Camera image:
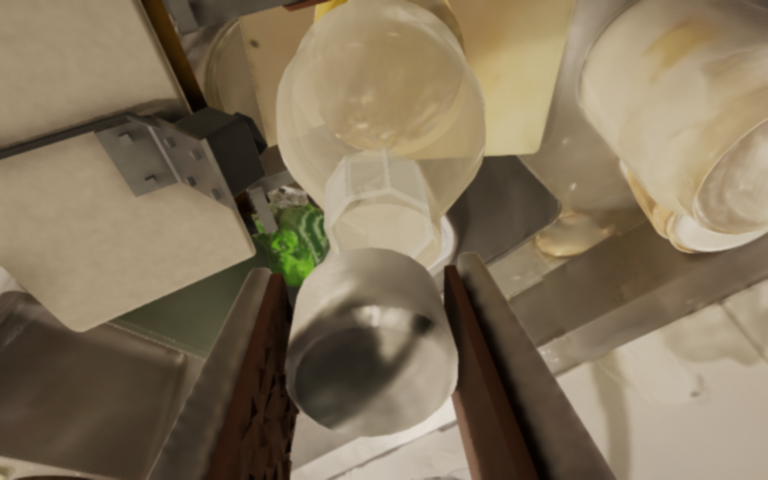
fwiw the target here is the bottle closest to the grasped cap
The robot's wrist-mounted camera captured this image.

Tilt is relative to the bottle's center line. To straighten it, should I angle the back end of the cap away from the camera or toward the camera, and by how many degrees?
Away from the camera, 14 degrees
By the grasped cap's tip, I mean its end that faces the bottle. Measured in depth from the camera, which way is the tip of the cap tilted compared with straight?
Away from the camera
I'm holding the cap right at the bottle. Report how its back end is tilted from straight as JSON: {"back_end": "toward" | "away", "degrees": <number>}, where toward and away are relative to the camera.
{"back_end": "toward", "degrees": 14}
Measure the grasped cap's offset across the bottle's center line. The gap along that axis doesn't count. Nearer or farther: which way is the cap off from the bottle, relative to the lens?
Farther
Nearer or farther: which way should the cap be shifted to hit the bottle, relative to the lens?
Nearer
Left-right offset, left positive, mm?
3.3 mm
